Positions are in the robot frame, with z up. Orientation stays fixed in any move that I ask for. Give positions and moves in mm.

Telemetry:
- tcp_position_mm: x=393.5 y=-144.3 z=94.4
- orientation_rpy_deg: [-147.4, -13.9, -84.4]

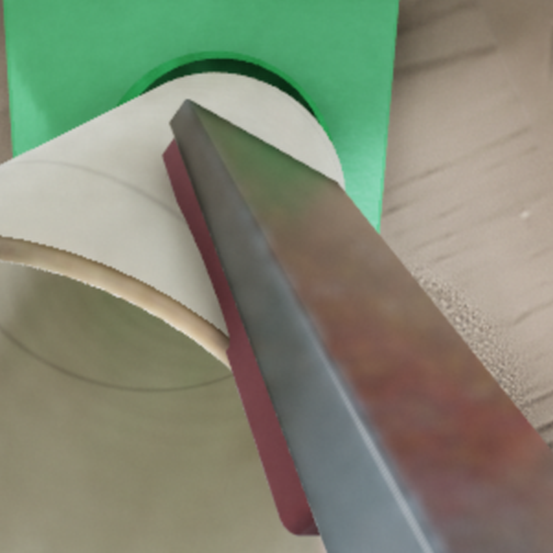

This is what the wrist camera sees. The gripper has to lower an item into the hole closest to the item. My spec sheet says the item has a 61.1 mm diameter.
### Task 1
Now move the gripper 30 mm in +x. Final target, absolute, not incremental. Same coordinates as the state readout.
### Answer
x=423.5 y=-144.3 z=94.4
